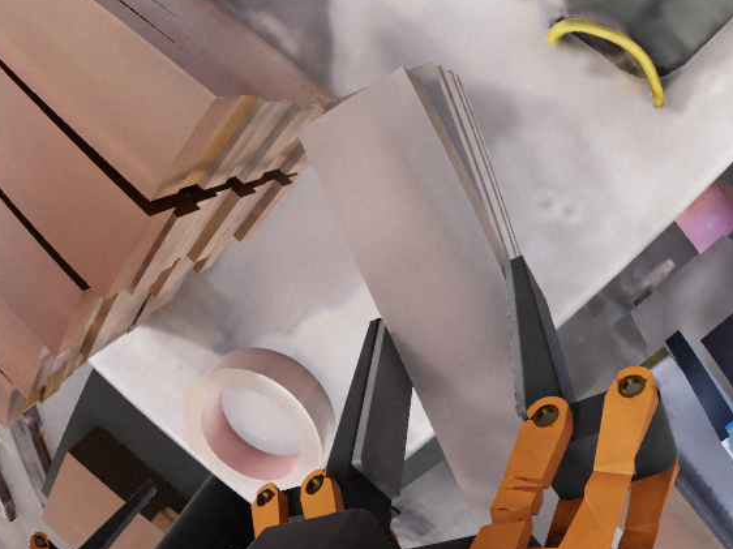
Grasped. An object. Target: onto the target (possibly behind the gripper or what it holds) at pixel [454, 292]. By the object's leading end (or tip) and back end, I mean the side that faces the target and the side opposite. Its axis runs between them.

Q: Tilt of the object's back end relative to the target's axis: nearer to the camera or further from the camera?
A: nearer

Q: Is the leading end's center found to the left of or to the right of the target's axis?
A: right

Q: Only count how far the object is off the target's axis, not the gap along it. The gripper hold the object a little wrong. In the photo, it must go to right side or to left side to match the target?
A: Left side

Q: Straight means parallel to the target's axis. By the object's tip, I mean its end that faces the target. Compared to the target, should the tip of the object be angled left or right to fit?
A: Left.

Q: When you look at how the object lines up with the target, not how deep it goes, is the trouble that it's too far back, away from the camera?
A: Yes

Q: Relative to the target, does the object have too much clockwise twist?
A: No.

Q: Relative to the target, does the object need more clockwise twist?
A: Yes.
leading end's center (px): [467, 320]
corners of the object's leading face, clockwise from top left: [319, 137], [419, 77], [605, 506], [501, 533]
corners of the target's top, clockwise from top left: [321, 105], [431, 60], [561, 454], [467, 473]
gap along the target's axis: 22.3 mm
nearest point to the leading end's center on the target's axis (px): [448, 312]
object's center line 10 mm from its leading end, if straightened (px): [464, 331]
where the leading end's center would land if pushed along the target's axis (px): [471, 299]
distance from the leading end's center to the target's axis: 7.6 mm
